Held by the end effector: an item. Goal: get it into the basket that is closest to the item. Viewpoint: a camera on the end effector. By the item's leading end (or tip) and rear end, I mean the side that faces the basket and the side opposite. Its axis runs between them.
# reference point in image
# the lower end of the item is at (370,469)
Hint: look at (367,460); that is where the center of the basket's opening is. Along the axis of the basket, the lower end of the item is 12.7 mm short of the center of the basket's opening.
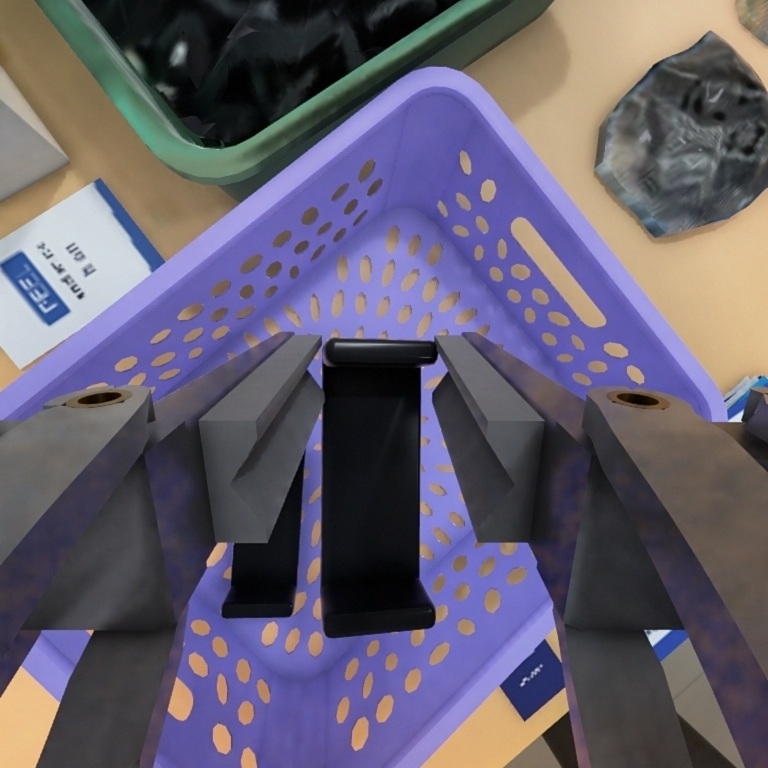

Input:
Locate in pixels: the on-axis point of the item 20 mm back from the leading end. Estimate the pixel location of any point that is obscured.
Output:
(381,485)

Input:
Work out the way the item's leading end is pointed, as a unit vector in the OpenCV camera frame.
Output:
[-0.18, 0.00, 0.98]

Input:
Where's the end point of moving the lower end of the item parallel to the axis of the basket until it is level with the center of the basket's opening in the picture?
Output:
(366,462)

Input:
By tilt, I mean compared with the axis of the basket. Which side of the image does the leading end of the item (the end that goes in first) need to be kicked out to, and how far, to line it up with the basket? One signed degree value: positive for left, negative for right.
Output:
-2°

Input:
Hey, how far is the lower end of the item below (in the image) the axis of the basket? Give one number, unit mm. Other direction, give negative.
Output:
0.4
